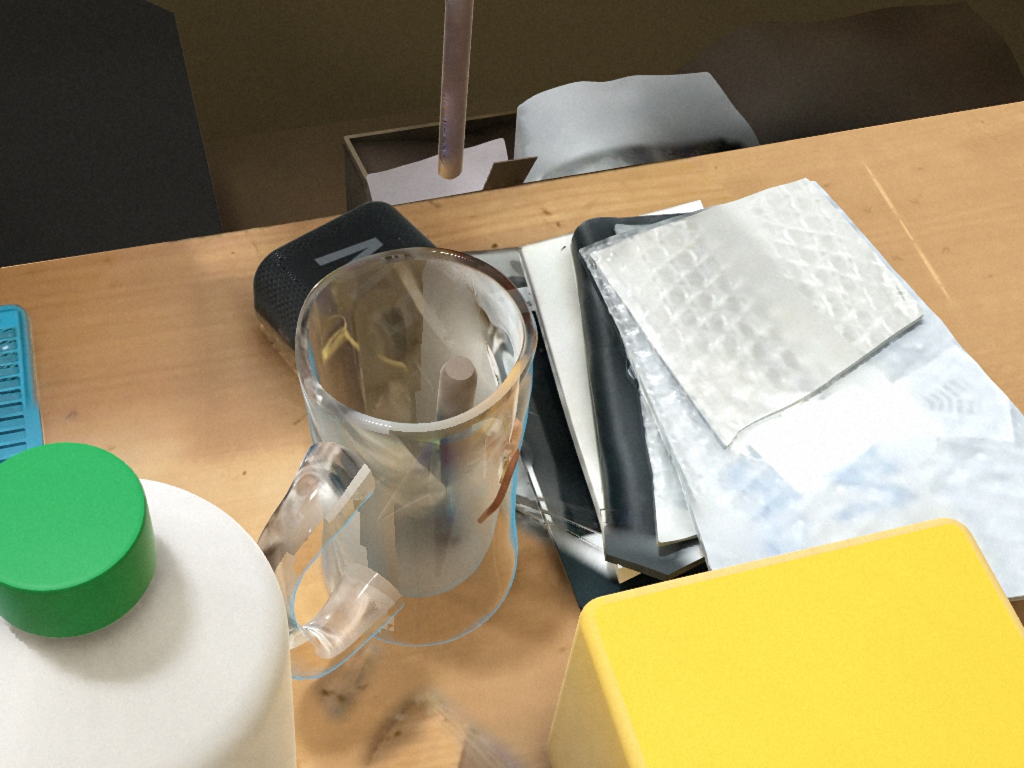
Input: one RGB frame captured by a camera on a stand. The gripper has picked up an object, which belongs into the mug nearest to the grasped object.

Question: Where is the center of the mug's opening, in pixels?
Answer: (415, 334)
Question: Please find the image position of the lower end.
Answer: (449, 172)
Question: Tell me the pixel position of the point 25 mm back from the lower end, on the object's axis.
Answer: (452, 108)
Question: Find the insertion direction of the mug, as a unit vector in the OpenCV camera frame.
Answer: [-0.07, 0.59, 0.81]
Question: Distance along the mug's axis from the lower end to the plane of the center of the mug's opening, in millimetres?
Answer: 29.3 mm
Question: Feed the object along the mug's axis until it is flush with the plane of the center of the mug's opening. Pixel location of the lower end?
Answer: (446, 240)
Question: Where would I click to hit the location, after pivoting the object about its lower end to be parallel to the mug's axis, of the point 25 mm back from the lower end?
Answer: (452, 107)
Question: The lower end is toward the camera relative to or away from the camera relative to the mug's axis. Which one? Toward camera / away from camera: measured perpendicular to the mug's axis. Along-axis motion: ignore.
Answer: Away
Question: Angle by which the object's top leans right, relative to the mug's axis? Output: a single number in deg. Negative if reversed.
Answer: 0
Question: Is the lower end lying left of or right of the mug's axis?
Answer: Right
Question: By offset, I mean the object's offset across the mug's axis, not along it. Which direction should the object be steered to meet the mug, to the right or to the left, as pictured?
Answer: It should be steered to the left.
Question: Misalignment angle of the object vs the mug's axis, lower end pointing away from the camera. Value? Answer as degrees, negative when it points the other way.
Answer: 1
